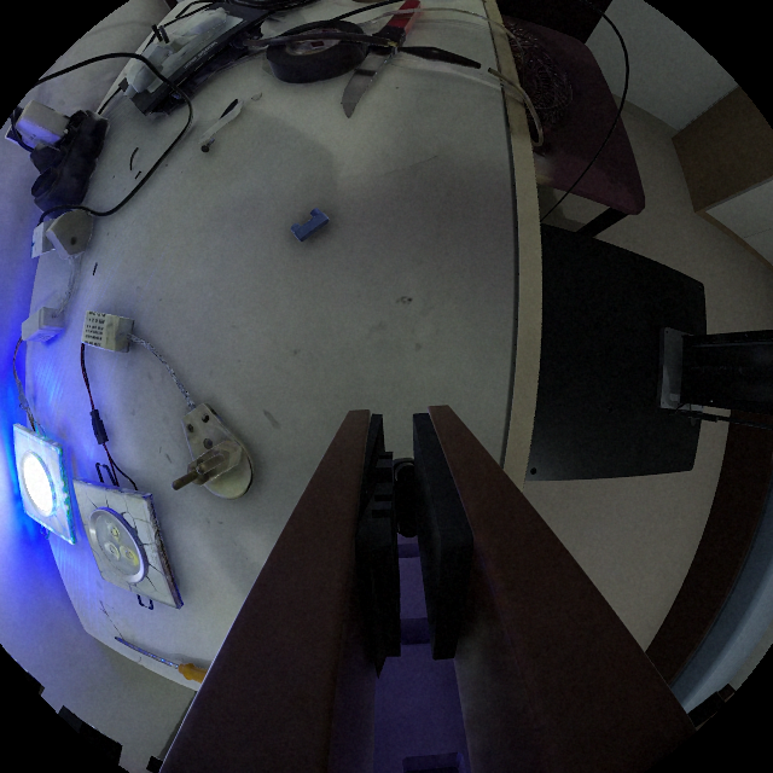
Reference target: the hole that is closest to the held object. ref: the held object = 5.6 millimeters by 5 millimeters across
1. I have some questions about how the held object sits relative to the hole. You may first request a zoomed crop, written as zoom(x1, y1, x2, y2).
zoom(240, 400, 560, 720)
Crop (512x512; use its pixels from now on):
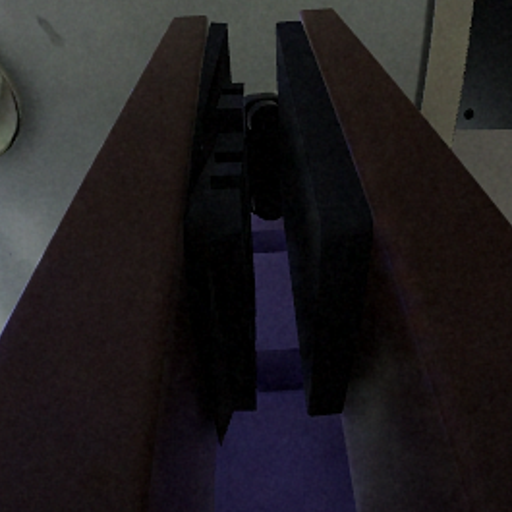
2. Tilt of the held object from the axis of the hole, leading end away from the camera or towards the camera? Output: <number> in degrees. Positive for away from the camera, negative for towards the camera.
1
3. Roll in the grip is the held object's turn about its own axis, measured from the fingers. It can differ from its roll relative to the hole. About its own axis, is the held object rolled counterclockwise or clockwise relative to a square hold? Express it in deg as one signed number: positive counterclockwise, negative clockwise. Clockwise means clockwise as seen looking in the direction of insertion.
11
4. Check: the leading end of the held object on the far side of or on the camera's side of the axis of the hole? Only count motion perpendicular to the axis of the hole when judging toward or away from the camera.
camera's side
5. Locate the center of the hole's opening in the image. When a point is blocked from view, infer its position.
(285, 369)
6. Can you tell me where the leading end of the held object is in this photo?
(268, 213)
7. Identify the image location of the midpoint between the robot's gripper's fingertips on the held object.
(258, 113)
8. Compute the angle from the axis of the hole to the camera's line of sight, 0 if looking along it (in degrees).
43
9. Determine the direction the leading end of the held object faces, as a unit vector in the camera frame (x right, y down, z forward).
[0.05, 1.00, 0.06]
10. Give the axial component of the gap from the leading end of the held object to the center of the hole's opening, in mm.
34.1
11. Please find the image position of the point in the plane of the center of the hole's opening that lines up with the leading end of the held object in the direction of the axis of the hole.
(272, 377)
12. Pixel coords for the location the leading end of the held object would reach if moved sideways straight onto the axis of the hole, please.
(283, 206)
